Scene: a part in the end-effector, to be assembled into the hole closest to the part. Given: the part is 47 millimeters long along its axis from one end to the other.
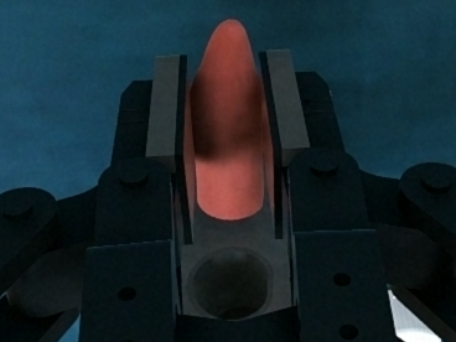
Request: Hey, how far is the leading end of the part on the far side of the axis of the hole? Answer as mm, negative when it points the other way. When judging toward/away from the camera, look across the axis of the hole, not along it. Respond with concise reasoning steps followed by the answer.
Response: Leading end at [231, 197], hole at [231, 285]
Gap along the axis ≈ 19.1 mm
Pushed straight in, it lands at [239, 242]
Its miss has a component of 40.7 px away from the camera
Scale that way ≈ 3.48 px/mm
Offset = 40.7 / 3.48 = 11.7 mm
So: 11.7

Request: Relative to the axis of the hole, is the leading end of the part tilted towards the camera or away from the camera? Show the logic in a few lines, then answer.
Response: If it were straight, the part would be seen about 37° from end-on
It's seen about 49° from end-on
Its tail end leans 49 - 37 = 12° away from the camera, so its leading end points towards the camera
So: towards

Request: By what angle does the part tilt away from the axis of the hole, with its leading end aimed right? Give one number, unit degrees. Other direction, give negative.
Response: -6
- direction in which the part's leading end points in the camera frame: [-0.01, 0.79, 0.61]
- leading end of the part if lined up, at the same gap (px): [222, 241]
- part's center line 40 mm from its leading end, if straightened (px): [210, 75]
